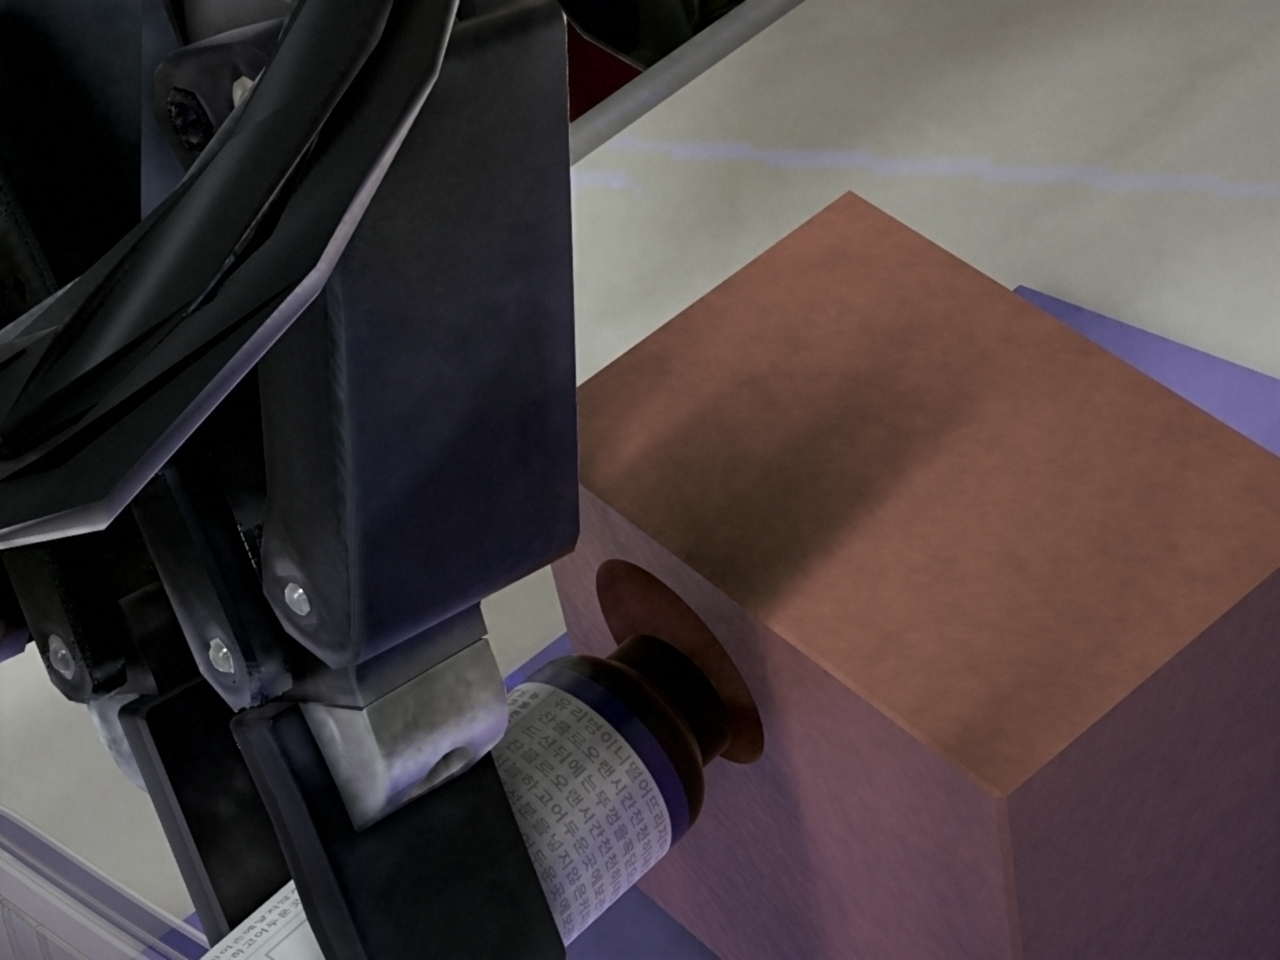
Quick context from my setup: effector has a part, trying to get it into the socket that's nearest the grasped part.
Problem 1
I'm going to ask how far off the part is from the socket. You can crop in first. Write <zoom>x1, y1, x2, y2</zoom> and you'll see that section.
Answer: <zoom>350, 390, 850, 890</zoom>
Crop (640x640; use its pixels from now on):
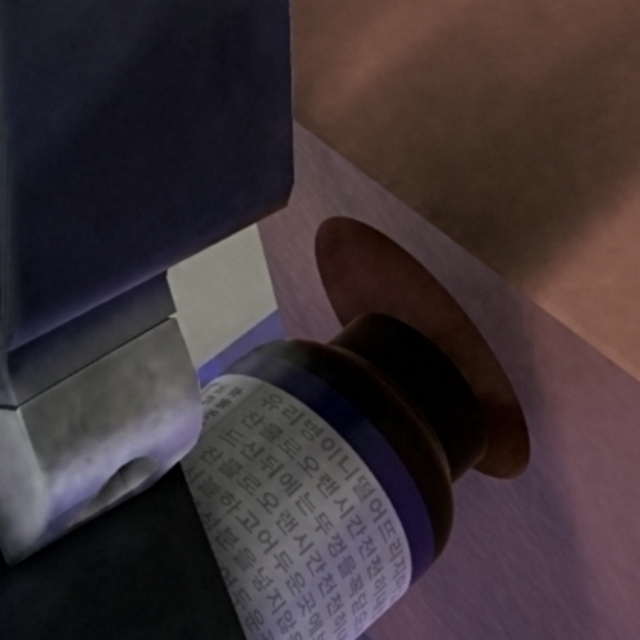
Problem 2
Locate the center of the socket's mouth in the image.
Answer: [420, 348]
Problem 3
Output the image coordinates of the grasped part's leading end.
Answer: [417, 389]
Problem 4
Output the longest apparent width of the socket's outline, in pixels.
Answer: 321 px
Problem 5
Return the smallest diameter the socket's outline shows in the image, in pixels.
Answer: 111 px
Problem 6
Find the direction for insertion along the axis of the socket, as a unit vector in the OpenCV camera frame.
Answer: [0.75, -0.56, 0.37]
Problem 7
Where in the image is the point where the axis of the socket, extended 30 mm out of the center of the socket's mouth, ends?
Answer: [151, 558]
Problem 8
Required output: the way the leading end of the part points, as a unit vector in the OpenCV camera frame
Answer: [0.67, -0.56, 0.49]
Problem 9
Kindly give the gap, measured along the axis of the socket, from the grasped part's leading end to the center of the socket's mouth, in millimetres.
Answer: 2 mm
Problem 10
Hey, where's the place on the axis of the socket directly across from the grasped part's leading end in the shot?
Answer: [400, 364]
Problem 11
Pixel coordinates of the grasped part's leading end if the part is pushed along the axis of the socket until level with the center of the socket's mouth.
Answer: [437, 373]
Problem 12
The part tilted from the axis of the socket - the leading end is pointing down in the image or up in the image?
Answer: Up
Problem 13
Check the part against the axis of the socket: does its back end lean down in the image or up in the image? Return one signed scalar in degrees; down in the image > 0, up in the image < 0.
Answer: 3
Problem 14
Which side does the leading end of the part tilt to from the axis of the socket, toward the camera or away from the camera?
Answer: Away
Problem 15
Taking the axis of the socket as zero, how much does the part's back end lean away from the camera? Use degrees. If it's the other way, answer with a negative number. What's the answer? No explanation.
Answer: -8
